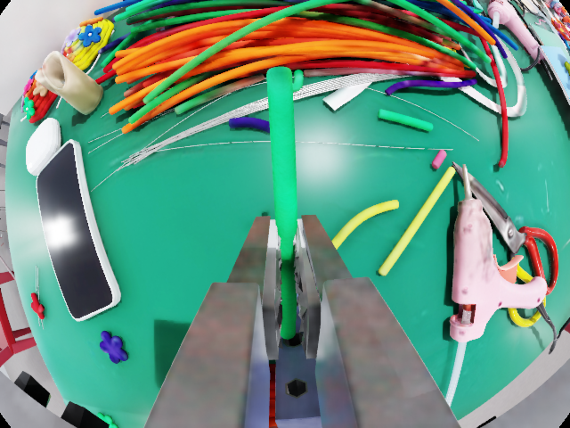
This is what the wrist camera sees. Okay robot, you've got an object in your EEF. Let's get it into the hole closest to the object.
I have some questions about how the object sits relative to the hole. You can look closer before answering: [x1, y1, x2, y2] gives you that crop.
[250, 270, 350, 370]
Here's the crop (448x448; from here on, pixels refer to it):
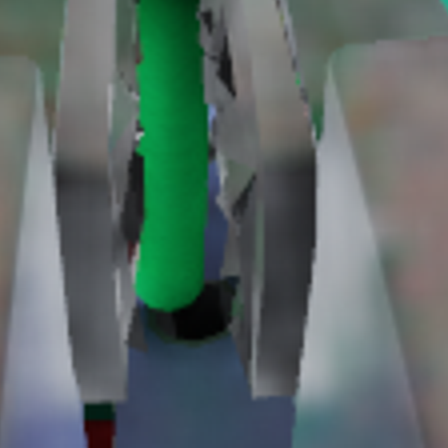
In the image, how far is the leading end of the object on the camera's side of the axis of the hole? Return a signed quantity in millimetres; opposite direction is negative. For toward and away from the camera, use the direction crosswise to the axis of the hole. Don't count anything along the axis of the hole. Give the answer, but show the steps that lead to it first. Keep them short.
Leading end at (168, 291), hole at (194, 310)
Gap along the axis ≈ 2.6 mm
Pushed straight in, it lands at (171, 309)
Its miss has a component of 4.6 px away from the camera
Scale that way ≈ 7.96 px/mm
Offset = 4.6 / 7.96 = 0.6 mm
Answer: -0.6
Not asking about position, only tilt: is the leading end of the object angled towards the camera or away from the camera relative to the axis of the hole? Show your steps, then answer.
If it were straight, the object would be seen about 42° from end-on
It's seen about 37° from end-on
Its rear end leans 42 - 37 = 5° towards the camera, so its leading end points away from the camera
Answer: Away
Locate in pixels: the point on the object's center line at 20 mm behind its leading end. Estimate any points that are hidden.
(163, 140)
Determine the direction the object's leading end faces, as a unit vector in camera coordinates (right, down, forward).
[0.03, 0.91, 0.41]
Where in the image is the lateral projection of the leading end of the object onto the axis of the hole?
(192, 292)
